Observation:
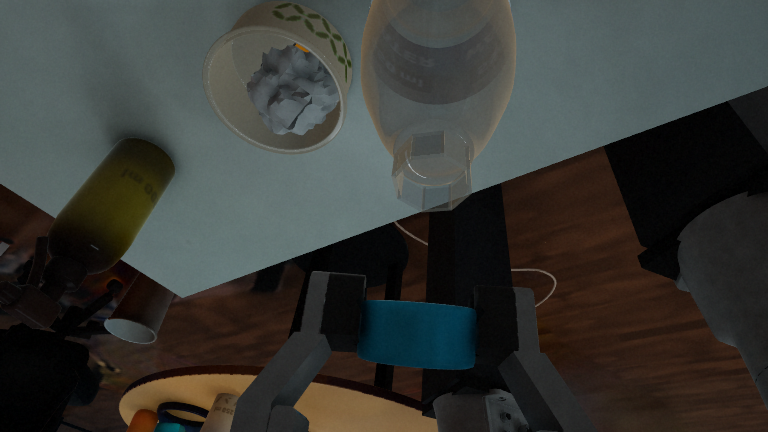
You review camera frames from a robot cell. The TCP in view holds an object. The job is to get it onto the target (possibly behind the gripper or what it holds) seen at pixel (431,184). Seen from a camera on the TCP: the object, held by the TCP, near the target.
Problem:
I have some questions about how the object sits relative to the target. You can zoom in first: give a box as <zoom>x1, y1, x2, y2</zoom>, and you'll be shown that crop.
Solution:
<zoom>290, 120, 580, 410</zoom>
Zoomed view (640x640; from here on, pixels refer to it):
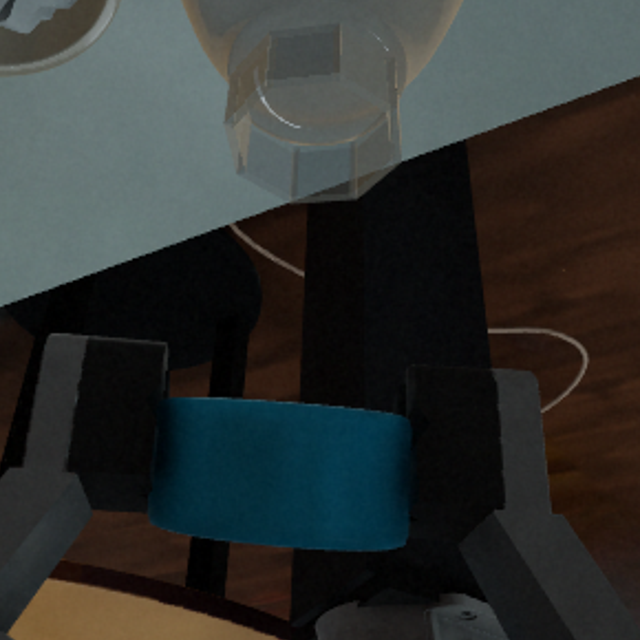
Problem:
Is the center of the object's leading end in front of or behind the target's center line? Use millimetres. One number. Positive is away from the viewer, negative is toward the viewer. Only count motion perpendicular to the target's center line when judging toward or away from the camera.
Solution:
10.1
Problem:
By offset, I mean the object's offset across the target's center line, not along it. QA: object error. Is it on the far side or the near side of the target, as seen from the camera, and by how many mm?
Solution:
Far side, 10.1 mm
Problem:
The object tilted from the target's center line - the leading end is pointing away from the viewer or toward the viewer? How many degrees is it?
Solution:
29° toward
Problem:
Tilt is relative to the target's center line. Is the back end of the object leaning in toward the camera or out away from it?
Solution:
away
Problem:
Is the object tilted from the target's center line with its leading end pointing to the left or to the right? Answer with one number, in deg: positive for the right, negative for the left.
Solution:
0
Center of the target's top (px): [312, 143]
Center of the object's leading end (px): [283, 407]
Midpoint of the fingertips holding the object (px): [285, 359]
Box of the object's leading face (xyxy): [157, 395, 411, 418]
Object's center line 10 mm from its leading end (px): [278, 492]
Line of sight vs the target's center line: 43°
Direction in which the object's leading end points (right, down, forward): [0.08, -0.97, 0.23]
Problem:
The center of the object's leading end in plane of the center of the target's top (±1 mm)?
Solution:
No
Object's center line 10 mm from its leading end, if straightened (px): [279, 482]
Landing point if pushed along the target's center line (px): [295, 192]
